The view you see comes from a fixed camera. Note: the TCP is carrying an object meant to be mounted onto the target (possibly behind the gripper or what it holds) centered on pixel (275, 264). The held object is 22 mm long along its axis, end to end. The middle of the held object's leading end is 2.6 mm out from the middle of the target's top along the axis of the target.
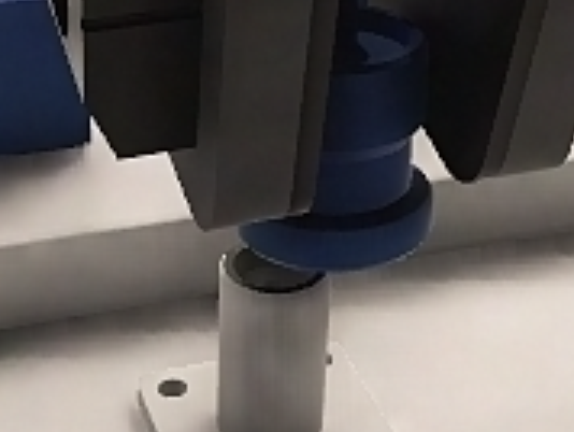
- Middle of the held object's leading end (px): (334, 226)
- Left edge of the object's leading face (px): (236, 226)
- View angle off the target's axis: 56°
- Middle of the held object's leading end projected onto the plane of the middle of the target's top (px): (333, 255)

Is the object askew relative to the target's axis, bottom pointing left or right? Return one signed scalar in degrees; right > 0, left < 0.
+3

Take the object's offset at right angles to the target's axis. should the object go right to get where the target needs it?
no

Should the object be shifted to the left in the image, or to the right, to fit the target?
It should be shifted to the left.

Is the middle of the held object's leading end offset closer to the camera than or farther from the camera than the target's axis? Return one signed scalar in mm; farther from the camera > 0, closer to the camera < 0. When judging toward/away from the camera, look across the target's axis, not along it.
+1.4

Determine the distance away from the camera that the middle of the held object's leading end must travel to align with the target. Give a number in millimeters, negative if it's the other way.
-1.4

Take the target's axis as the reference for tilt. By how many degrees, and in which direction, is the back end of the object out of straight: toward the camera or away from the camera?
4°, away from the camera

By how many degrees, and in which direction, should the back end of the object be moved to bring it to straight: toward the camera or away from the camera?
4°, toward the camera
